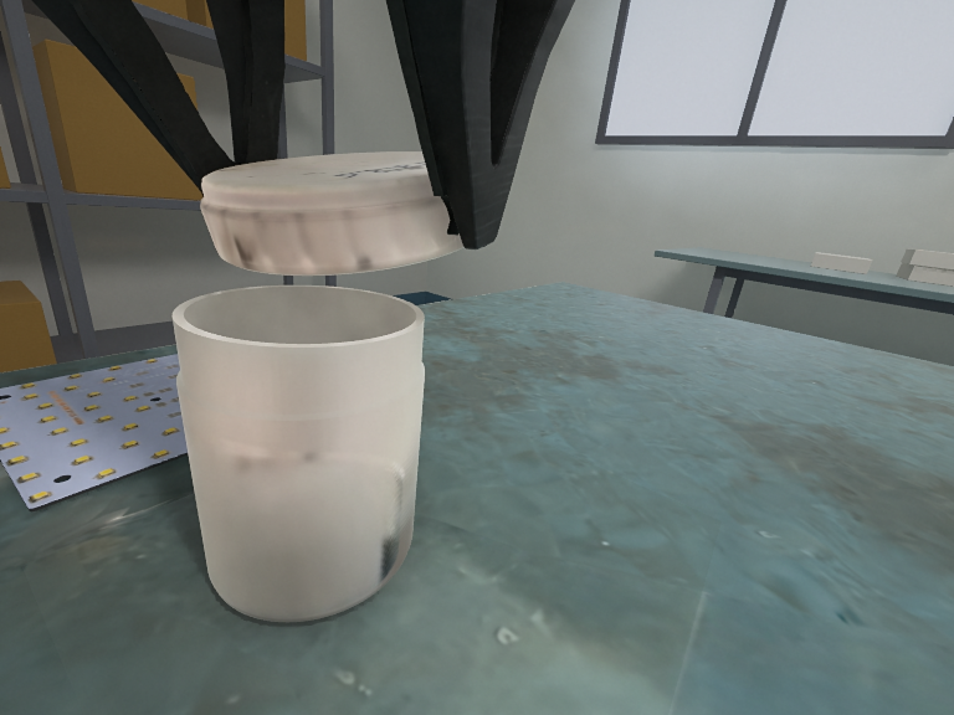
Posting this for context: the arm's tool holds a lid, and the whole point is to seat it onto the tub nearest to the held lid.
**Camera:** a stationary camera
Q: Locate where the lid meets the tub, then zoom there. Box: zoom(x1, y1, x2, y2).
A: zoom(180, 0, 730, 550)
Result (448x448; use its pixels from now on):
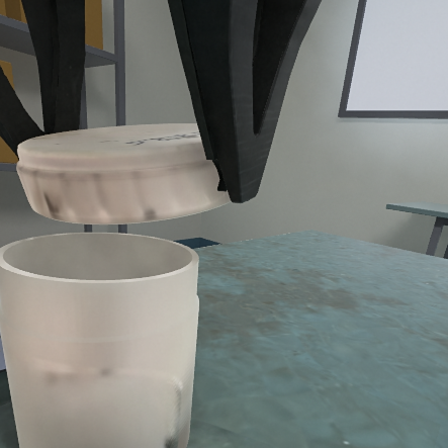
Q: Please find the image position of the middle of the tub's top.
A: [106, 251]
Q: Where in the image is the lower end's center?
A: [146, 190]
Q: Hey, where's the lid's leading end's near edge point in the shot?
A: [156, 222]
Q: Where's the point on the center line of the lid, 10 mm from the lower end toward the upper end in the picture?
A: [140, 155]
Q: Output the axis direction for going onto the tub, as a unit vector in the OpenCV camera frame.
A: [-0.10, 0.93, 0.35]
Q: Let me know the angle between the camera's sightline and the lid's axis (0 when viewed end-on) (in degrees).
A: 77
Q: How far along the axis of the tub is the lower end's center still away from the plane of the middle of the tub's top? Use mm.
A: 17.2 mm
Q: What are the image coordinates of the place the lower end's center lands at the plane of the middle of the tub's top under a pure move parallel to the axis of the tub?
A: [145, 245]
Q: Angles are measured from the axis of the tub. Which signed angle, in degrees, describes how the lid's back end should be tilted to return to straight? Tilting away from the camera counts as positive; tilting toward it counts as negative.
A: +8°
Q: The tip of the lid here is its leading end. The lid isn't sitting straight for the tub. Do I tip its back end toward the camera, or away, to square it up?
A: Away
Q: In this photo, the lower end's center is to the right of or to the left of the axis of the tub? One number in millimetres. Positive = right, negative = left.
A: 11.5
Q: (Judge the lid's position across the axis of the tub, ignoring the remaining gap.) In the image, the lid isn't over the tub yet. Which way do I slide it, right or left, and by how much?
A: Left, 11.5 mm
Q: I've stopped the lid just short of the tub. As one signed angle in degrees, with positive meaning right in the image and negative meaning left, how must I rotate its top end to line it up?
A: 10°
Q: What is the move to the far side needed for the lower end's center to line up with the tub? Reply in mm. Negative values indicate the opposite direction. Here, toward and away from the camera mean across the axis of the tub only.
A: -9.2
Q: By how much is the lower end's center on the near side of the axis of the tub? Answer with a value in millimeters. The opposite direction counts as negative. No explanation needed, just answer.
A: -9.2
